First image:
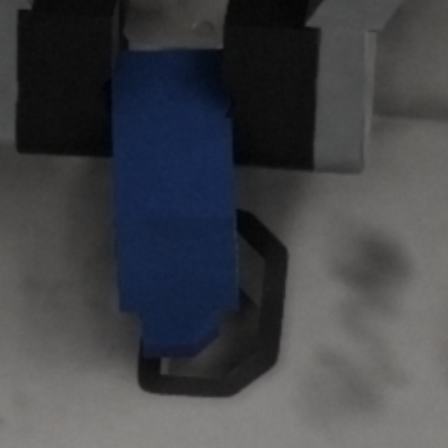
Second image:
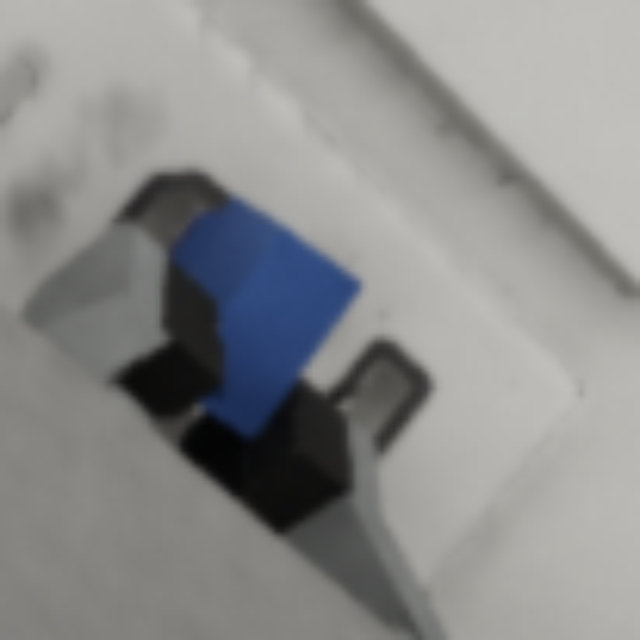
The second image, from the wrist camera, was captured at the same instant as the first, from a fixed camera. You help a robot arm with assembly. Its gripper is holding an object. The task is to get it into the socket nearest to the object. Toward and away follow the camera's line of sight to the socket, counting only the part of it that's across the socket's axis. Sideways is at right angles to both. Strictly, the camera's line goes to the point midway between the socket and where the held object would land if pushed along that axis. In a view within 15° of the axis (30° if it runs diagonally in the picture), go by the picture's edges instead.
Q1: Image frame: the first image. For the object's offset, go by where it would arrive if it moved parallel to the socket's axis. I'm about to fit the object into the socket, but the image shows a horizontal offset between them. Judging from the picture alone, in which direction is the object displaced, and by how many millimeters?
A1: Left, 3.5 mm.
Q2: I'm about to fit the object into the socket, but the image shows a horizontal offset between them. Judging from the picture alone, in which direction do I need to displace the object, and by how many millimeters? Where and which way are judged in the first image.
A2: Right, 3.5 mm.
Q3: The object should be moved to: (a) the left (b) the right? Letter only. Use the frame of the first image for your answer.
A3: b
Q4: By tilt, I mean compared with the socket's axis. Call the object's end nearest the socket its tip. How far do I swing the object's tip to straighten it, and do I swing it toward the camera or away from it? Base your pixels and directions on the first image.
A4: 4°, away from the camera
